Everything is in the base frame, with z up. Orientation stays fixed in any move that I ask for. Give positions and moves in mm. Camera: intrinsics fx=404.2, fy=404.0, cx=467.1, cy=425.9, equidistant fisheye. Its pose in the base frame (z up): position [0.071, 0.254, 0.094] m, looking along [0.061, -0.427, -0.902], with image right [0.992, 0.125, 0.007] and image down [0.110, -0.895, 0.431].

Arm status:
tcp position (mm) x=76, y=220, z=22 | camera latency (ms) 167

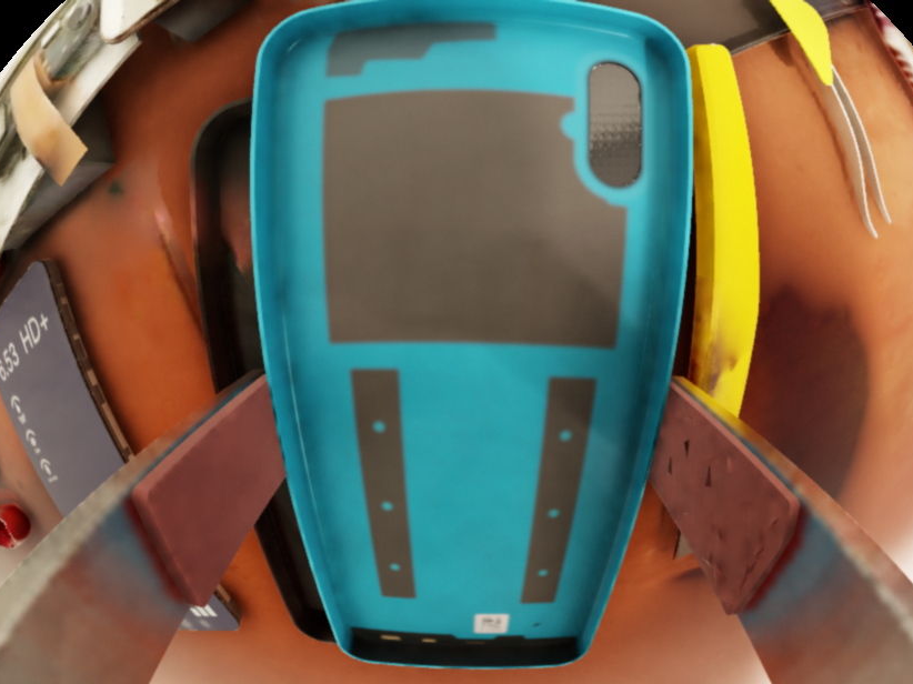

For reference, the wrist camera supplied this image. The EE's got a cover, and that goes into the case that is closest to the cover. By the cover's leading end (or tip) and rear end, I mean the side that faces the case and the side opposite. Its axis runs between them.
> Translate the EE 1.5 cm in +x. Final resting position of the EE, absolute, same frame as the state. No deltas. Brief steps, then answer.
Now at x=76, y=220, z=22
Move by x=15, y=0, z=0
x: 76 + 15 = 91
y: 220 + 0 = 220
z: 22 + 0 = 22
So: x=91, y=220, z=22
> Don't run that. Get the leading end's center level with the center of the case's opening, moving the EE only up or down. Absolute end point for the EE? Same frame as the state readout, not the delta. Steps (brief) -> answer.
Now at x=76, y=220, z=22
Move by x=0, y=0, z=-8
x: 76 + 0 = 76
y: 220 + 0 = 220
z: 22 - 8 = 14
So: x=76, y=220, z=14
